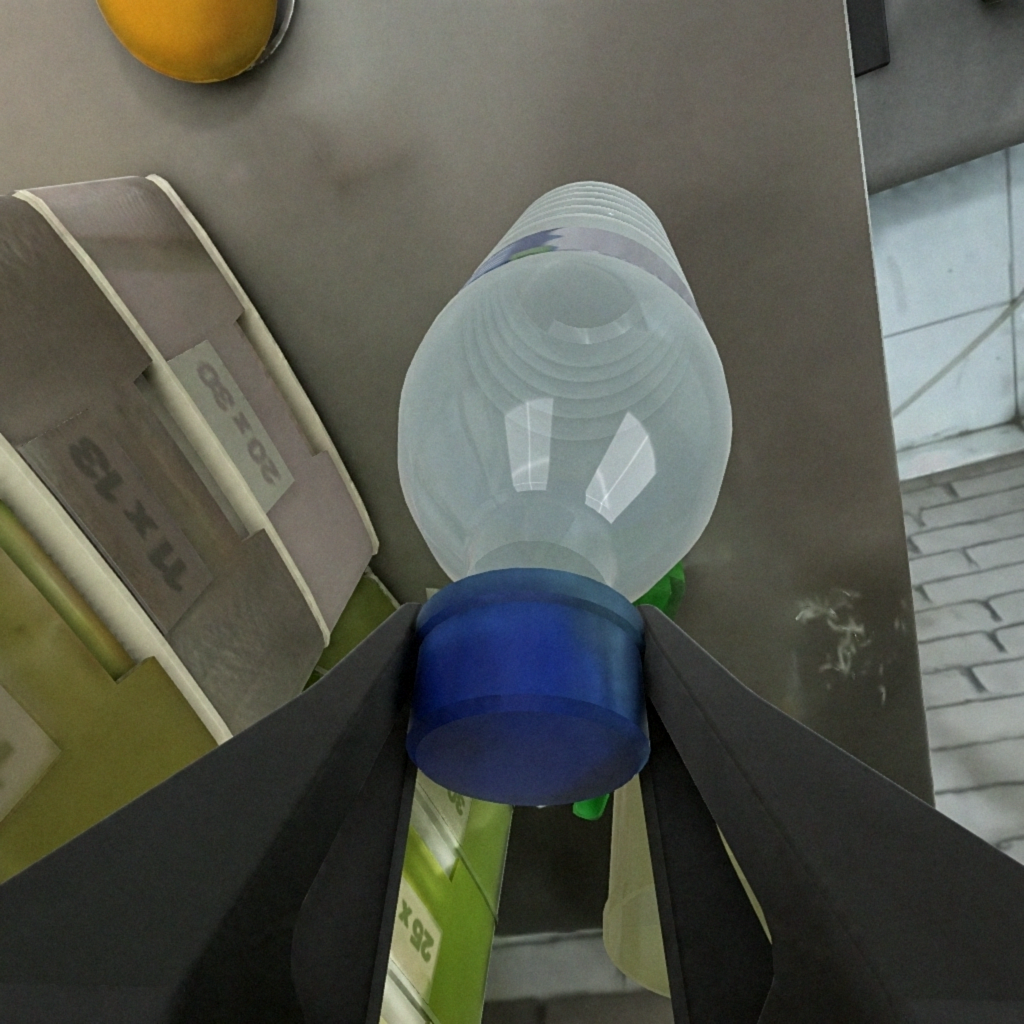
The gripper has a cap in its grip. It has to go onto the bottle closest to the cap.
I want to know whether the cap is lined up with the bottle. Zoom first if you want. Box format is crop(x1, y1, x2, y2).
crop(280, 400, 690, 810)
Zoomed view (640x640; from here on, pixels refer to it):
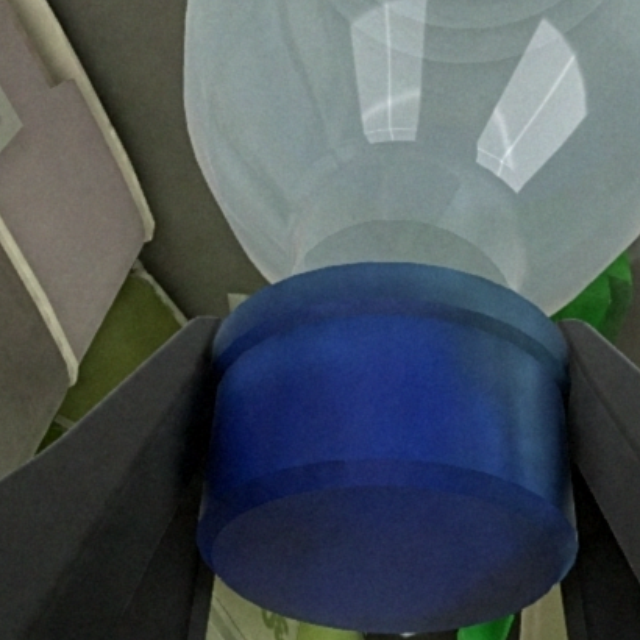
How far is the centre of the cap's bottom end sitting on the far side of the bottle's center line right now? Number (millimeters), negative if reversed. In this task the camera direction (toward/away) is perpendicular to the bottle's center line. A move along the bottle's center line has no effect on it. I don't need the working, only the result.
-3.5
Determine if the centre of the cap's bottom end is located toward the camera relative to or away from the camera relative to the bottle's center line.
toward
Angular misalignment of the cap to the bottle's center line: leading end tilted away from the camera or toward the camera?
toward
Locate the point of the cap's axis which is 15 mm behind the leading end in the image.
(386, 514)
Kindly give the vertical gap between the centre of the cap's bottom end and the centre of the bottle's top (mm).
13.5
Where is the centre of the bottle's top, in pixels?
(399, 318)
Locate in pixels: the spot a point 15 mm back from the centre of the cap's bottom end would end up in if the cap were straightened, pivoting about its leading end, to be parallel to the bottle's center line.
(372, 482)
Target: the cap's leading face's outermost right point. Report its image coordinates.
(566, 383)
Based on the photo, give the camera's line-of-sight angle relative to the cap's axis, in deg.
57
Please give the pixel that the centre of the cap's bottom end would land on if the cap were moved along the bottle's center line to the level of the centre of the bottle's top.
(401, 292)
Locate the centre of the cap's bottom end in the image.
(389, 372)
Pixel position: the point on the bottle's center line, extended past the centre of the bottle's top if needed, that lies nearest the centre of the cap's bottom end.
(388, 399)
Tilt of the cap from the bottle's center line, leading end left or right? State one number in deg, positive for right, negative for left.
-6
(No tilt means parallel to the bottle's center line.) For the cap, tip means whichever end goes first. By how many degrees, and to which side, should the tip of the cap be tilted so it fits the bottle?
6° to the right
